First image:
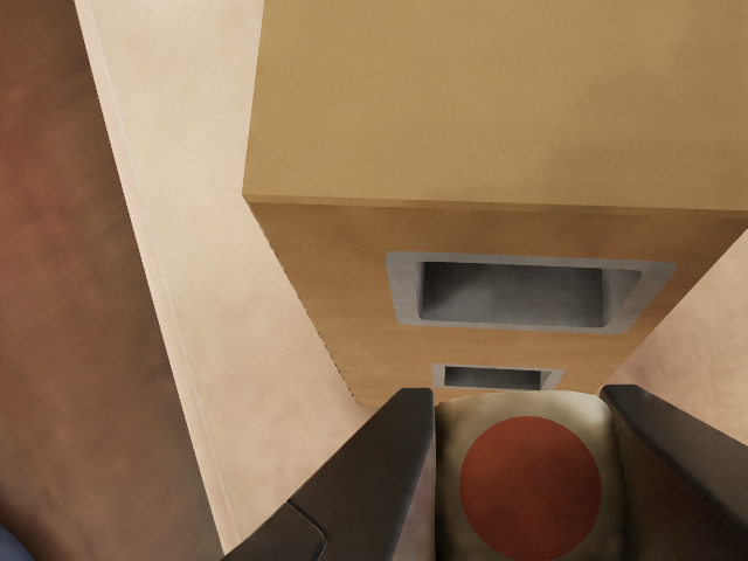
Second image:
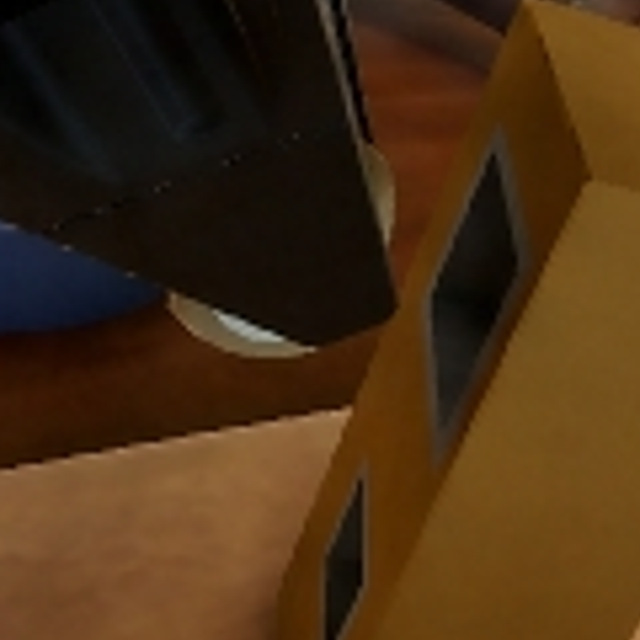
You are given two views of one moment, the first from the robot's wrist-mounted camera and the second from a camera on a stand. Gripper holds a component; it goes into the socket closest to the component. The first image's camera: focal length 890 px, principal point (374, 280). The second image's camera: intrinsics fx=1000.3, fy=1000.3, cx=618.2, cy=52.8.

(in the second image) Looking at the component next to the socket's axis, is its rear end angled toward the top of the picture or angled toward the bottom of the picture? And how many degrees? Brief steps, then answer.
Leading end at (369, 243)
10 mm back along its center line: (287, 232)
If it were straight, that would be at (287, 226)
The difference has a component of 5.5 px toward the bottom of the picture
At about 8.55 px/mm, that's 5.5 / 8.55 = 0.6 mm
Its rear end leans asin(0.6 / 10) = 3° that way, so its leading end points toward the top of the picture
So: down, 3°

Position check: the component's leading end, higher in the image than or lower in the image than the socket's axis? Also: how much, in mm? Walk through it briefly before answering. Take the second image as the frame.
Leading end at (369, 243), socket at (469, 284)
Gap along the axis ≈ 14.1 mm
Pushed straight in, it lands at (476, 265)
Its miss has a component of 19.7 px toward the top of the picture
Scale that way ≈ 7.94 px/mm
Offset = 19.7 / 7.94 = 2.5 mm
So: higher, 2.5 mm

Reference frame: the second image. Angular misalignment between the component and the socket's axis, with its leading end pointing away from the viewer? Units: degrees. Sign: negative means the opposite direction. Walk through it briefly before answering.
If it were straight, the component would be seen about 80° from end-on
It's seen about 76° from end-on
Its rear end leans 80 - 76 = 4° toward the viewer, so its leading end points away from the viewer
So: 4

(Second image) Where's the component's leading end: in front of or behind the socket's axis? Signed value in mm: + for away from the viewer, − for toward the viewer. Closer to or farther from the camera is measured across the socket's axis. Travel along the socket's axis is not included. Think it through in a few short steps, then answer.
The second image: leading end at (369, 243), socket at (469, 284)
The first image: leading end at (514, 403), socket at (518, 297)
Let g be the gap along the axis, d the offset away from the second image's camera, and s the offset downward in the second image
s ≈ -2.5 mm
In the second image it looks 13.2 mm out along the axis: 0.96 g + 0.28 d = 13.2
In the first image it looks -0.3 mm across the axis (right is positive): -0.86 d + 0.52 s = -0.3
Solving: g = 14.1 mm, d = -1.2 mm
So: -1.2
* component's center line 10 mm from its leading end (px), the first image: (521, 488)
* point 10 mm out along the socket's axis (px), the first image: (517, 374)
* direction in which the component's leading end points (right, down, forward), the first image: [-0.03, -0.96, 0.29]
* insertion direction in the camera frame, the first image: [0.07, -0.95, 0.29]
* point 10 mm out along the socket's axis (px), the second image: (394, 269)
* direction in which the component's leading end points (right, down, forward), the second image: [0.87, 0.22, 0.44]
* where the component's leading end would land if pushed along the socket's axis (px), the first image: (516, 291)
